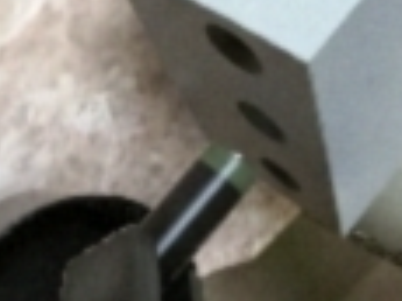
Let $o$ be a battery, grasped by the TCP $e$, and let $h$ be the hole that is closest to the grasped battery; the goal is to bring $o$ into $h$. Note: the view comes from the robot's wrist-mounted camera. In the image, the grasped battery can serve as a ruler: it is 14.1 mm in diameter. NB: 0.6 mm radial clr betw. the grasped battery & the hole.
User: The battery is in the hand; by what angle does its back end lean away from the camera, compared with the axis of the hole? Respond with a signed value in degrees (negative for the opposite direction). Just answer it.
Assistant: 2
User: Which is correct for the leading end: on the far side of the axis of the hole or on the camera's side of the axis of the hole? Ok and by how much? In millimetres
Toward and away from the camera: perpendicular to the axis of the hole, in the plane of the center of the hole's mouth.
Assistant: Unclear from this view: somewhere between 11 mm to the camera's side and 3 mm to the far side. A closer look or another angle would help.
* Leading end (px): (237, 156)
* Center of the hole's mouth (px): (261, 122)
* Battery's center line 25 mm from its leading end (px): (167, 240)
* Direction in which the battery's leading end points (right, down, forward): [0.64, -0.77, 0.03]
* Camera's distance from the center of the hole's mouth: 17.4 cm
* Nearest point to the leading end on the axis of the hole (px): (229, 159)
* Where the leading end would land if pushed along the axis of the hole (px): (269, 117)
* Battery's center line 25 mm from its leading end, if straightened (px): (167, 239)
